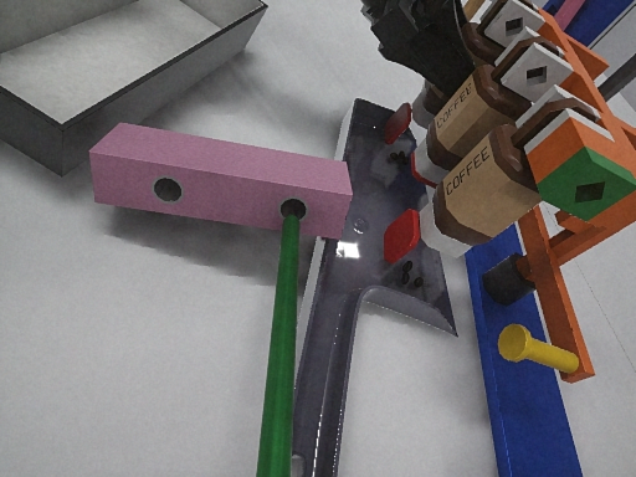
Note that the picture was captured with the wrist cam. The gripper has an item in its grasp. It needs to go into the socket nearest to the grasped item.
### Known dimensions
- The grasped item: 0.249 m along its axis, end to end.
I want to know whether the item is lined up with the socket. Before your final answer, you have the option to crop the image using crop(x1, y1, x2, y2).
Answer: crop(220, 170, 350, 300)
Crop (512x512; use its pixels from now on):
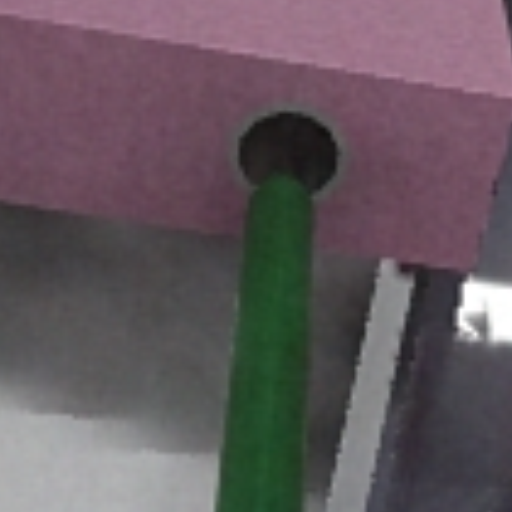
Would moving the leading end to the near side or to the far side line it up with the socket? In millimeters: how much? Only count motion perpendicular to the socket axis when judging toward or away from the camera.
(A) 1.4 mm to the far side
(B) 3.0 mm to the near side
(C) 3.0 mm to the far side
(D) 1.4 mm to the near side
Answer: B
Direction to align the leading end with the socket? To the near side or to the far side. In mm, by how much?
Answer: Near side, 3.0 mm
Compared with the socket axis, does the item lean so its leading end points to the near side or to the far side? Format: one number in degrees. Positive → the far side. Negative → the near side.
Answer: 1
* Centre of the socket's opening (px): (288, 156)
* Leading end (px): (282, 180)
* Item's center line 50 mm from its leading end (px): (266, 409)
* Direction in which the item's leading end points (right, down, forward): [-0.02, -0.55, 0.84]
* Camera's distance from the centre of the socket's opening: 22.2 cm
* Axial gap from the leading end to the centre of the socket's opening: 1.4 mm
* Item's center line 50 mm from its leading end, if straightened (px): (271, 415)
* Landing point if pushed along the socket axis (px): (283, 175)
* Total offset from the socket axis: 3.1 mm
